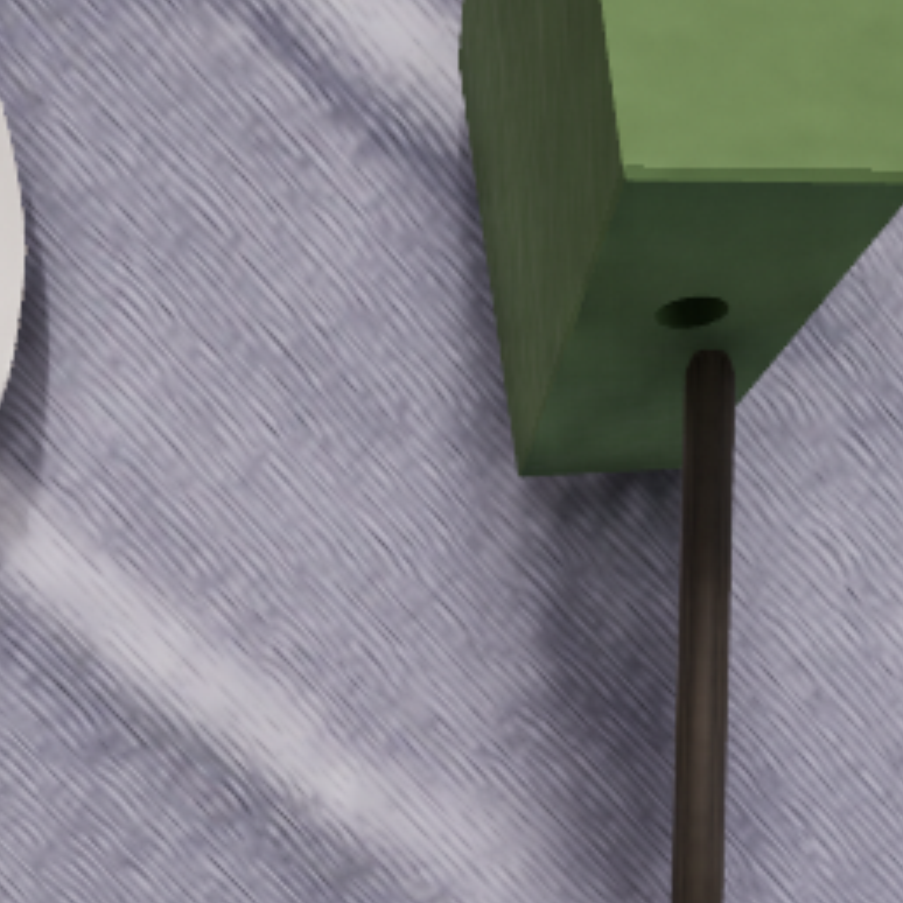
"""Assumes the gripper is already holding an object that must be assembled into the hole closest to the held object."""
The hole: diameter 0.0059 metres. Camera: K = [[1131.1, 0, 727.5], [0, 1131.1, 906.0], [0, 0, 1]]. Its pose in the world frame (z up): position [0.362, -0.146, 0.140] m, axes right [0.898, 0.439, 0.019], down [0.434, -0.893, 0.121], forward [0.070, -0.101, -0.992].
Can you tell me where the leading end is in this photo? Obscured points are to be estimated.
(710, 355)

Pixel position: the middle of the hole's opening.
(691, 312)

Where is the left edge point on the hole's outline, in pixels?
(654, 318)

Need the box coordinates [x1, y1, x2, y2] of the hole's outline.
[654, 296, 729, 328]

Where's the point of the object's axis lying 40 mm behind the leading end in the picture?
(699, 822)

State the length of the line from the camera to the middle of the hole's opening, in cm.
10.1 cm

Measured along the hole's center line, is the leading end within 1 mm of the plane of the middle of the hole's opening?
yes

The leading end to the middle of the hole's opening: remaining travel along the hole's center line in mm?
1 mm

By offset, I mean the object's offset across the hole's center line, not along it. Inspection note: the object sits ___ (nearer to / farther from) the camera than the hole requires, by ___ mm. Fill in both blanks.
Farther from, 8 mm

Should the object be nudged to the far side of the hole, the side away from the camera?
No

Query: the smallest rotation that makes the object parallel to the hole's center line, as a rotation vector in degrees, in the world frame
[-1, -1, 9]

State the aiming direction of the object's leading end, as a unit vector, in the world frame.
[-0.41, 0.91, 0.02]

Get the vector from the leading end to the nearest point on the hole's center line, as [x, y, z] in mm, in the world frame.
[-1.2, -0.8, 8.1]

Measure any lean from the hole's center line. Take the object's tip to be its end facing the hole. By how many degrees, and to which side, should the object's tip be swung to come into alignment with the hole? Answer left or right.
9 degrees, left

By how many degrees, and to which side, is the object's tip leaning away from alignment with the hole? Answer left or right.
9 degrees, right
